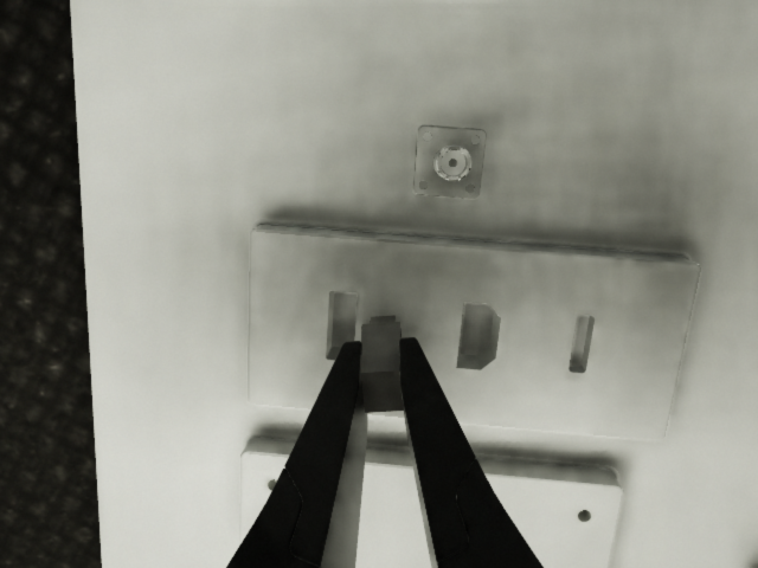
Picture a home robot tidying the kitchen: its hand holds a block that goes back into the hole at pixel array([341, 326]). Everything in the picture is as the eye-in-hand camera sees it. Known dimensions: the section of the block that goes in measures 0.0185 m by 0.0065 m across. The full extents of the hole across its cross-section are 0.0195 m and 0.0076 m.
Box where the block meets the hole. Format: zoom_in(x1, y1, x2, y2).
zoom_in(270, 250, 470, 450)
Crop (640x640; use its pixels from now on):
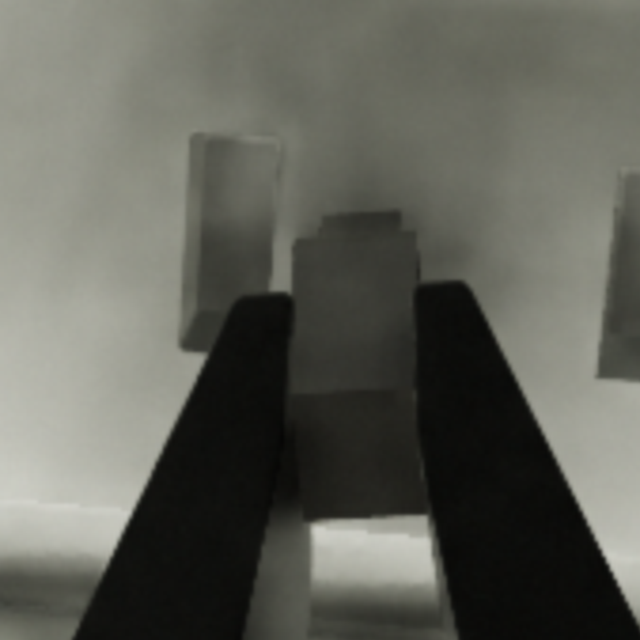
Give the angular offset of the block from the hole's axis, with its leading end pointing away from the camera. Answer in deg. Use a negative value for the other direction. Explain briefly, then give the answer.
If it were straight, the block would be seen about 20° from end-on
It's seen about 22° from end-on
Its rear end leans 22 - 20 = 2° away from the camera, so its leading end points toward the camera
=> -2
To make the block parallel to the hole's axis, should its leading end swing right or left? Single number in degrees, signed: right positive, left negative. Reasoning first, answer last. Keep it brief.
Leading end at [370, 316]
20 mm back along its center line: [362, 419]
If it were straight, that would be at [358, 411]
The difference has a component of 5.3 px right
At about 13.78 px/mm, that's 5.3 / 13.78 = 0.4 mm
Its rear end leans asin(0.4 / 20) = 1° that way, so its leading end points left
=> +1
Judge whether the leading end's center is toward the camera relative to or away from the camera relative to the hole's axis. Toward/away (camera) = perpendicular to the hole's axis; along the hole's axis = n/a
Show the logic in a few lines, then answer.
Leading end at [370, 316], hole at [229, 246]
Gap along the axis ≈ 2.0 mm
Pushed straight in, it lands at [371, 308]
Its miss has a component of 25.4 px away from the camera
Scale that way ≈ 11.18 px/mm
Offset = 25.4 / 11.18 = 2.3 mm
=> Away
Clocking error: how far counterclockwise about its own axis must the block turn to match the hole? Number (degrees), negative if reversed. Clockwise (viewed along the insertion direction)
-9
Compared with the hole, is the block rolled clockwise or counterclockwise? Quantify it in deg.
9° counterclockwise
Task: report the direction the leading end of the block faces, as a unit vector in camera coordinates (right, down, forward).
[0.04, -0.26, 0.97]
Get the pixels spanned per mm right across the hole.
11.8
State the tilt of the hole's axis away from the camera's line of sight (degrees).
19
